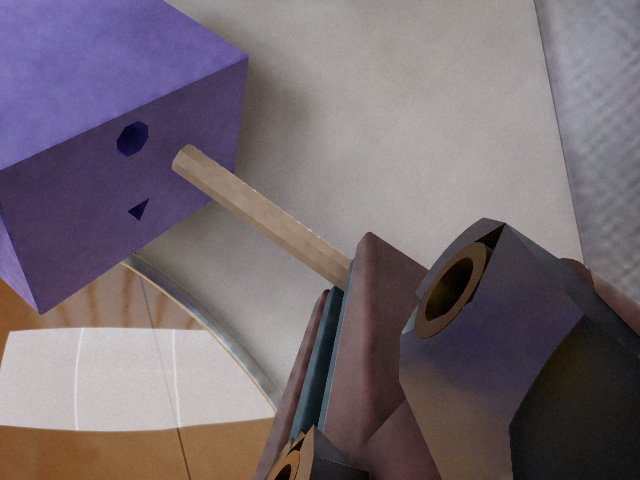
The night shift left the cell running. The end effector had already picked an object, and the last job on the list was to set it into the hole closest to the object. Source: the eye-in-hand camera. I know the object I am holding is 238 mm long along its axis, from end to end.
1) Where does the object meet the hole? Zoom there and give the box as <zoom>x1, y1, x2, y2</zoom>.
<zoom>50, 20, 280, 250</zoom>
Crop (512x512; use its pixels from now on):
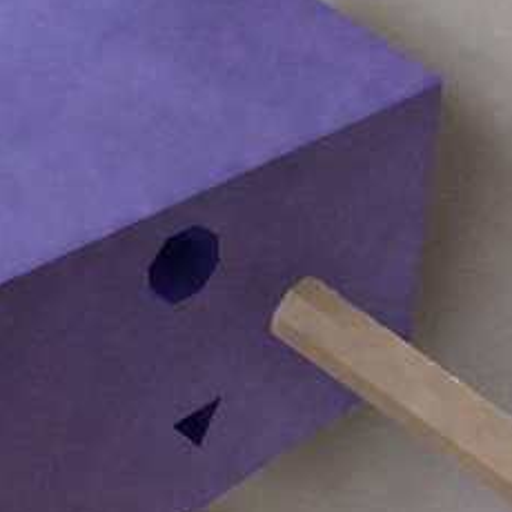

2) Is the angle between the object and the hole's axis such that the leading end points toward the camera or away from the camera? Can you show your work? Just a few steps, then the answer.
If it were straight, the object would be seen about 58° from end-on
It's seen about 69° from end-on
Its tail end leans 69 - 58 = 11° away from the camera, so its leading end points toward the camera
So: toward

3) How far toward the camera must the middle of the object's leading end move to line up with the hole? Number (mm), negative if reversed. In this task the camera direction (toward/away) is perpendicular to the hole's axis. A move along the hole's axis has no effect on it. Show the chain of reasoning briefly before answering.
Leading end at (294, 305), hole at (184, 265)
Gap along the axis ≈ 13.8 mm
Pushed straight in, it lands at (191, 228)
Its miss has a component of 17.7 px toward the camera
Scale that way ≈ 6.82 px/mm
Offset = 17.7 / 6.82 = 2.6 mm
So: -2.6

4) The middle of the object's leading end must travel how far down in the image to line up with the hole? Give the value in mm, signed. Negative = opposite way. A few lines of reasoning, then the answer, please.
Leading end at (294, 305), hole at (184, 265)
Gap along the axis ≈ 13.8 mm
Pushed straight in, it lands at (191, 228)
Its miss has a component of 33.2 px up in the image
Scale that way ≈ 10.34 px/mm
Offset = 33.2 / 10.34 = 3.2 mm
So: 3.2
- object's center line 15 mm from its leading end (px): (424, 398)
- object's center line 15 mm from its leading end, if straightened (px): (414, 394)
